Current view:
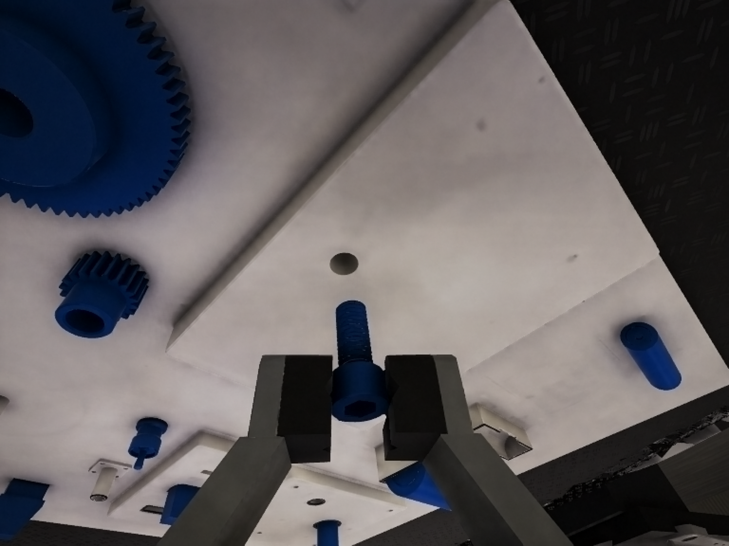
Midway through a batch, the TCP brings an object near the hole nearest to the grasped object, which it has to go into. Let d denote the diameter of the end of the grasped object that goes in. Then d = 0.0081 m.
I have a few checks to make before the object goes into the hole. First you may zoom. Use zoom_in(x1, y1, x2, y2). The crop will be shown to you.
zoom_in(250, 230, 470, 450)
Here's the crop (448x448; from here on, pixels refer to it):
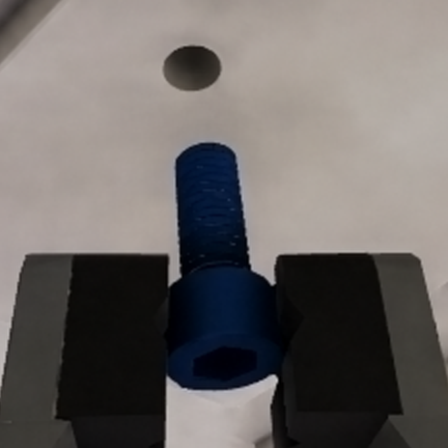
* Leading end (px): (205, 161)
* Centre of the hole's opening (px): (192, 69)
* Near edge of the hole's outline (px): (189, 46)
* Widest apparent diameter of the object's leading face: 62 px
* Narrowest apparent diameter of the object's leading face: 41 px
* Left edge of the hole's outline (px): (163, 72)
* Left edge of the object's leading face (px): (174, 164)
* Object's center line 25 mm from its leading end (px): (221, 337)
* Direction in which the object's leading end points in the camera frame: [-0.10, -0.68, 0.72]
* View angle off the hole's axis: 39°
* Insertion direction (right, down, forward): [-0.10, -0.64, 0.76]
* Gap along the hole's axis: 23 mm
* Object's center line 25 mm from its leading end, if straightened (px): (222, 330)
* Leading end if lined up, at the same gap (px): (202, 178)
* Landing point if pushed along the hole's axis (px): (194, 52)
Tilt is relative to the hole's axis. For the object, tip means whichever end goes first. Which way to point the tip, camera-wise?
Away from the camera.
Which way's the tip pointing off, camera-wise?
Toward the camera.
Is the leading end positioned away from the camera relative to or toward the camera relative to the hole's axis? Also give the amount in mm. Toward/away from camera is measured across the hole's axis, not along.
Toward, 3 mm
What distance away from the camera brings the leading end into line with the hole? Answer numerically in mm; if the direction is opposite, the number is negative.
3
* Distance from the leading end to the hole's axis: 3 mm
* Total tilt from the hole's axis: 3°
